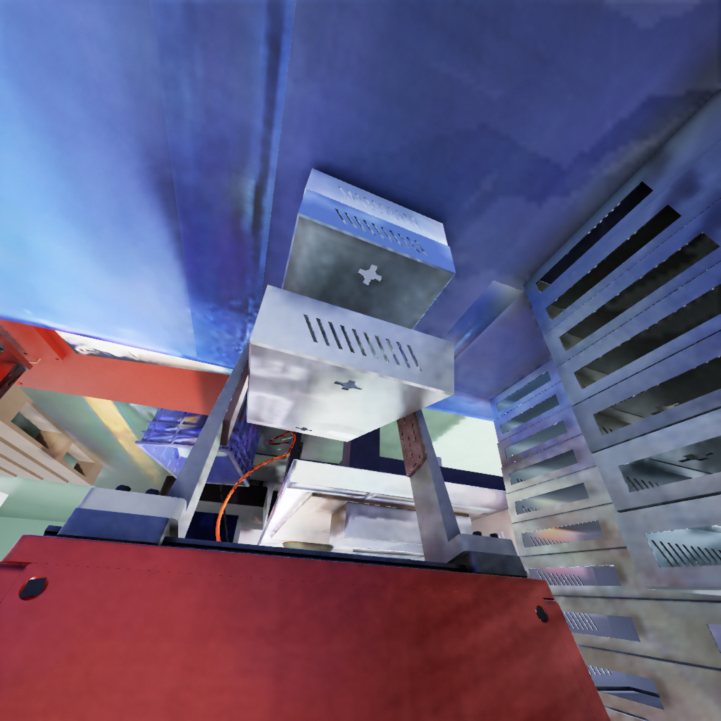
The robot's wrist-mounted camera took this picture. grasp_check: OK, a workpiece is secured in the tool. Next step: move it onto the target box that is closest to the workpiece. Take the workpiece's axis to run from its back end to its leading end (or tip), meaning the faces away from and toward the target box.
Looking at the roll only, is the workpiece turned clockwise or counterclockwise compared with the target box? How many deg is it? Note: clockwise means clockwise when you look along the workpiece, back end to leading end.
0°

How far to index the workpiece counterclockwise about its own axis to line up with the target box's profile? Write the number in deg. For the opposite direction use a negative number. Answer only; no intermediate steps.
0

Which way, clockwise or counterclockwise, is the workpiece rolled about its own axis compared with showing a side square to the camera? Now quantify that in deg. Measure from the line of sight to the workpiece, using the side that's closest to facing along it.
clockwise, 10°

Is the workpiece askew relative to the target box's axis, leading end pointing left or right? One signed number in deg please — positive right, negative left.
+3

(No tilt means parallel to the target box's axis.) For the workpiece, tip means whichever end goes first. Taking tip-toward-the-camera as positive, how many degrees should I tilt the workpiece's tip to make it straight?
-13 degrees

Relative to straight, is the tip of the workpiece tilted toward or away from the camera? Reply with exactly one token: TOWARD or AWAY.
TOWARD

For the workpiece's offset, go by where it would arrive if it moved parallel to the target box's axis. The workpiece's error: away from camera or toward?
Away from the camera.

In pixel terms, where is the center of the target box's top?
[336, 339]

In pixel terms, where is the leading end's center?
[326, 373]

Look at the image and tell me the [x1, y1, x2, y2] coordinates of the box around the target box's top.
[260, 212, 457, 403]

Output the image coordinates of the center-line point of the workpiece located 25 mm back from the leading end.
[319, 408]

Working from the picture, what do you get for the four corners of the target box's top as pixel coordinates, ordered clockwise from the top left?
[297, 212], [457, 273], [357, 403], [260, 381]

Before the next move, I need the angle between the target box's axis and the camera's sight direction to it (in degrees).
49°

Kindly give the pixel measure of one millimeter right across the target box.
1.4

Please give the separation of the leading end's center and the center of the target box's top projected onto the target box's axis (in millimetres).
27.5 mm

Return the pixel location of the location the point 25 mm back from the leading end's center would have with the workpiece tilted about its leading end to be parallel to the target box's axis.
[322, 405]

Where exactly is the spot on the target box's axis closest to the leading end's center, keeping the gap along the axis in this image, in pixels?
[333, 369]

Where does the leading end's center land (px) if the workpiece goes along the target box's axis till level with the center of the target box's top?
[330, 343]
